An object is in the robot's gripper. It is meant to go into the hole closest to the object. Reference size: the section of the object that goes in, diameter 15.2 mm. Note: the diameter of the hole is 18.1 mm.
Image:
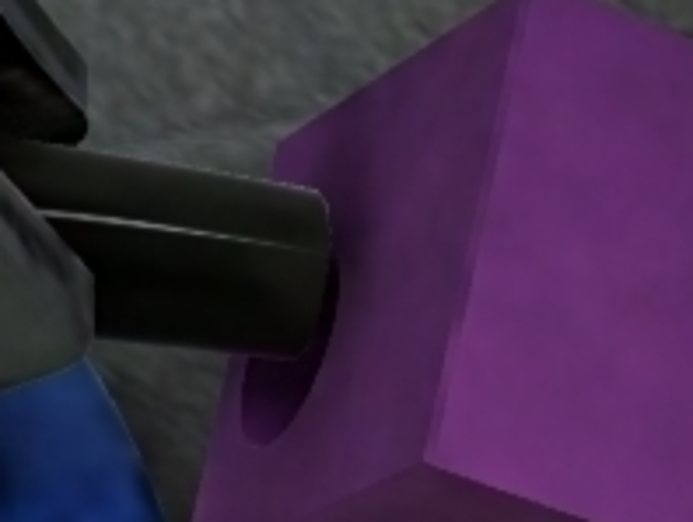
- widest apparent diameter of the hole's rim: 215 px
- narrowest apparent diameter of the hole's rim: 72 px
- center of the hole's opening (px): [289, 345]

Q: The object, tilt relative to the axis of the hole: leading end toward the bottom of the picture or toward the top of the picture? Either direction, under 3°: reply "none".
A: up

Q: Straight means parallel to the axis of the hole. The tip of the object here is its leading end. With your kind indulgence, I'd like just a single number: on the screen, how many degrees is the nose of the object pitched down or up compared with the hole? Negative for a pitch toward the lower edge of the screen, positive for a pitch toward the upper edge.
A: +11.5°
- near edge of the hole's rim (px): [323, 358]

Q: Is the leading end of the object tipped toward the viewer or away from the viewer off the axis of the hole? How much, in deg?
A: toward, 5.2°

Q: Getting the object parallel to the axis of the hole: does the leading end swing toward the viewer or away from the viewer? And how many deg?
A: away, 5.2°
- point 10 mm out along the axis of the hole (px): [182, 307]
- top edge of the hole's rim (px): [325, 243]
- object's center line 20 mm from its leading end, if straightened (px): [89, 196]
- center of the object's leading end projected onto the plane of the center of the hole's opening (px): [323, 281]
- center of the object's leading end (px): [307, 275]

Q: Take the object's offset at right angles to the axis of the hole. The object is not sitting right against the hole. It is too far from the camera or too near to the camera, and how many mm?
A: Too near to the camera, by 2.5 mm.

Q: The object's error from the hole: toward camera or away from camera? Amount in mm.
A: Toward camera, 2.5 mm.
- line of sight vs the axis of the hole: 70.4°
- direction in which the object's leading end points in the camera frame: [0.97, 0.12, 0.23]
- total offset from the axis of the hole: 0.0065 m
